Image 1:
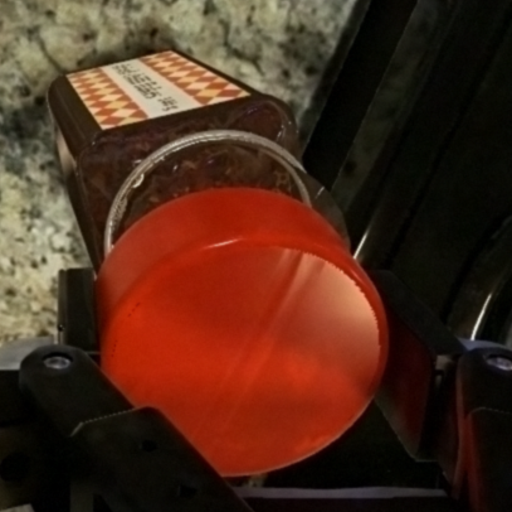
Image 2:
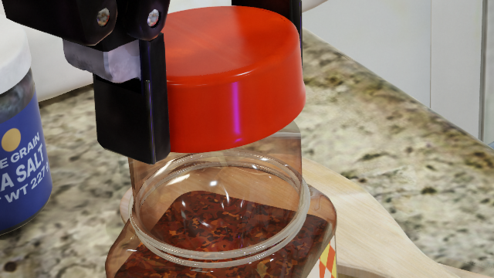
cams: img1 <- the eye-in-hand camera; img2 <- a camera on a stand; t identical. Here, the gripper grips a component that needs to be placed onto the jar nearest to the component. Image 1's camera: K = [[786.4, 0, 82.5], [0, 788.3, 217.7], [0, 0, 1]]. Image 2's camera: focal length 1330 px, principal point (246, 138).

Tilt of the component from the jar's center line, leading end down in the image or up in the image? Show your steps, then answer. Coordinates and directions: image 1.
Leading end at (221, 307)
20 mm back along its center line: (242, 361)
If it were straight, that would be at (252, 352)
The difference has a component of 9.7 px down in the image
At about 4.74 px/mm, that's 9.7 / 4.74 = 2.0 mm
Its tail end leans asin(2.0 / 20) = 6° that way, so its leading end points up in the image
Final answer: up
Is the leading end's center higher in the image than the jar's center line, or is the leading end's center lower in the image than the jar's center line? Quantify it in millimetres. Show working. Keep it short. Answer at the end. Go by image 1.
Leading end at (221, 307), jar at (241, 271)
Gap along the axis ≈ 6.3 mm
Pushed straight on, it lands at (213, 295)
Its miss has a component of 22.3 px down in the image
Scale that way ≈ 4.21 px/mm
Offset = 22.3 / 4.21 = 5.3 mm
Final answer: 5.3 mm lower
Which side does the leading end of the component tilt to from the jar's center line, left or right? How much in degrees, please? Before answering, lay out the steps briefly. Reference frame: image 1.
Leading end at (221, 307)
20 mm back along its center line: (242, 361)
If it were straight, that would be at (252, 352)
The difference has a component of 8.8 px left
At about 5.13 px/mm, that's 8.8 / 5.13 = 1.7 mm
Its tail end leans asin(1.7 / 20) = 5° that way, so its leading end points right
Final answer: 5° right
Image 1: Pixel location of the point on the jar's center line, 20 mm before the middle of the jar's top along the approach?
(272, 310)
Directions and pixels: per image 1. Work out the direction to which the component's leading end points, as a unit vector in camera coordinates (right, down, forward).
[-0.03, -0.41, 0.91]
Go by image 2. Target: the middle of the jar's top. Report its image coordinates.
(213, 142)
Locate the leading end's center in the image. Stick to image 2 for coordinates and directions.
(210, 109)
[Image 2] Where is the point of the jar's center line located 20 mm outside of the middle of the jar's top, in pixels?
(208, 82)
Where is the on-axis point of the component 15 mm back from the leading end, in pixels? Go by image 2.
(204, 61)
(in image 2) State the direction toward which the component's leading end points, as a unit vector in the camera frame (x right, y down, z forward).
[0.10, 0.89, 0.44]
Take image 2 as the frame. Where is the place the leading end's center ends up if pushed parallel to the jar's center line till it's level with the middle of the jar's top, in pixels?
(211, 127)
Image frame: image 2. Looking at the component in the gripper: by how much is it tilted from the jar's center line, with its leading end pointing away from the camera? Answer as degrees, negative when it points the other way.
-8
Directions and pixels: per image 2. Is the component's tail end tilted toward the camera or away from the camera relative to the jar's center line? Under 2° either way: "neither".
away
